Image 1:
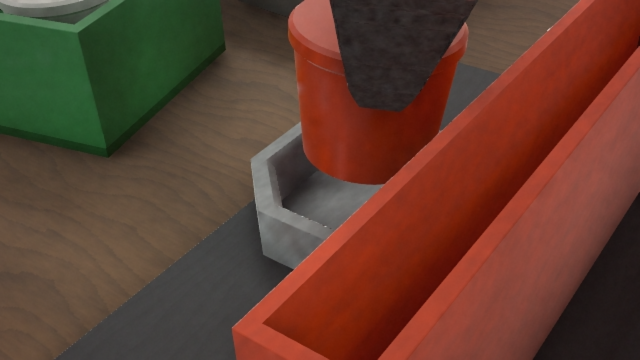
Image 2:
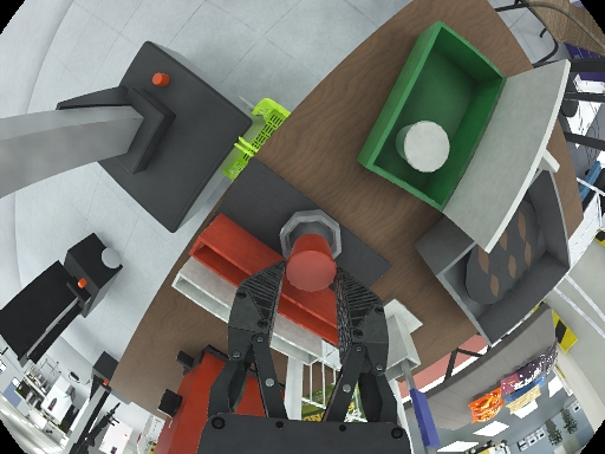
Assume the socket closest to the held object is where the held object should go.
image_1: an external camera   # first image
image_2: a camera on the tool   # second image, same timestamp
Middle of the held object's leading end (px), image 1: [367, 147]
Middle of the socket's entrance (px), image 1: [360, 169]
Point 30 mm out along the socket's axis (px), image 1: [359, 63]
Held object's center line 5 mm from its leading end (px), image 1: [369, 130]
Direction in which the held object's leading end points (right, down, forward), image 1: [-0.03, 0.81, 0.59]
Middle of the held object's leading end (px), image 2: [311, 249]
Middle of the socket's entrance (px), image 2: [311, 244]
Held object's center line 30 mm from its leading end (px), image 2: [310, 269]
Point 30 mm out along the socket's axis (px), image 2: [310, 261]
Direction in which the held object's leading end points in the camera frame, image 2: [0.04, -0.47, 0.88]
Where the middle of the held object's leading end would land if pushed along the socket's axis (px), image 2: [311, 245]
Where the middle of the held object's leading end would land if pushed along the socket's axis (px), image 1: [367, 168]

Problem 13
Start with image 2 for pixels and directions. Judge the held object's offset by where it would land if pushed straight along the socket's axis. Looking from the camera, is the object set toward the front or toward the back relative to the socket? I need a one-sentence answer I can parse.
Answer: It is set toward the back.

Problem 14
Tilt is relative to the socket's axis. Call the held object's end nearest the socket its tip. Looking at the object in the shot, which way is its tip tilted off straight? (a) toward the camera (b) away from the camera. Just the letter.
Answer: a

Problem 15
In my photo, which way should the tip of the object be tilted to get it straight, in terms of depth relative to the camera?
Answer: Away from the camera

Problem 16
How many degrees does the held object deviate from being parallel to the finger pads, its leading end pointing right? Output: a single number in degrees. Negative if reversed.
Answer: 0

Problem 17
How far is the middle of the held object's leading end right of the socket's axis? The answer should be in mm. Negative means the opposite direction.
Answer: 0
